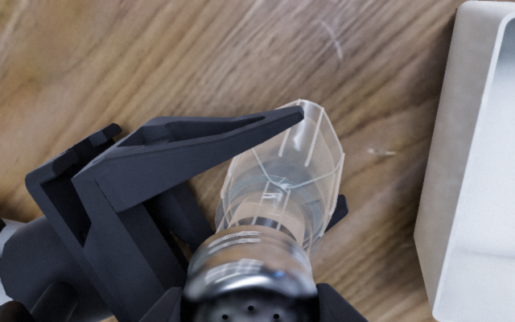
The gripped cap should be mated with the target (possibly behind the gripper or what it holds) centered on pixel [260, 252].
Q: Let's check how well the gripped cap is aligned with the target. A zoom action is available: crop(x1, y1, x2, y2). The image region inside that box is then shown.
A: crop(210, 112, 420, 322)
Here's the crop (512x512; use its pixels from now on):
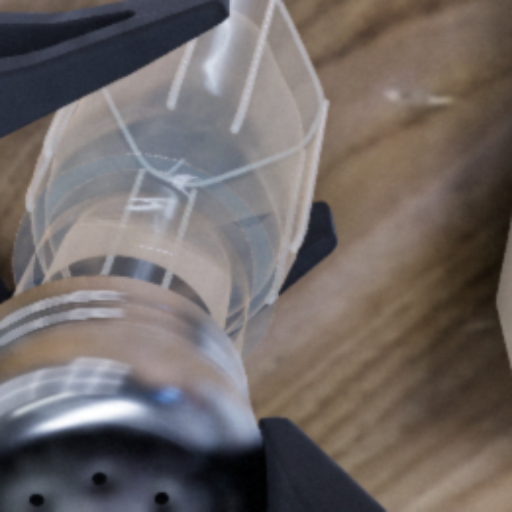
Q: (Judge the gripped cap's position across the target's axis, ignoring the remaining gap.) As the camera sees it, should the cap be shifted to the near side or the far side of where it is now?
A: the far side
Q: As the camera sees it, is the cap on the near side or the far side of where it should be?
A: the near side
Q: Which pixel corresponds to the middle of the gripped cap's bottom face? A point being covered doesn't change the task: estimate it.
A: (96, 404)
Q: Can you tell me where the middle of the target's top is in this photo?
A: (121, 341)
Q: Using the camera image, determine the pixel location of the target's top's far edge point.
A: (91, 431)
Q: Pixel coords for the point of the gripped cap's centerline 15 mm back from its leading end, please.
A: (98, 502)
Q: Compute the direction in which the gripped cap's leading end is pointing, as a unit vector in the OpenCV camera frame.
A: [-0.03, -0.40, 0.92]
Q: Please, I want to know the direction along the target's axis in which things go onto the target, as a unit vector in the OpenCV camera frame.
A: [0.19, -0.38, 0.91]
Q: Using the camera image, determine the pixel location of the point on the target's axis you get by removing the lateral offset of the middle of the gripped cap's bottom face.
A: (91, 432)
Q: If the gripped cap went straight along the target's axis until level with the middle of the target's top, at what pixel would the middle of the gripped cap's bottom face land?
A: (127, 315)
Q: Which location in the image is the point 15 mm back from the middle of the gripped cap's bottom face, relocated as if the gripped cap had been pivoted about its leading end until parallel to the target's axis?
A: (65, 498)
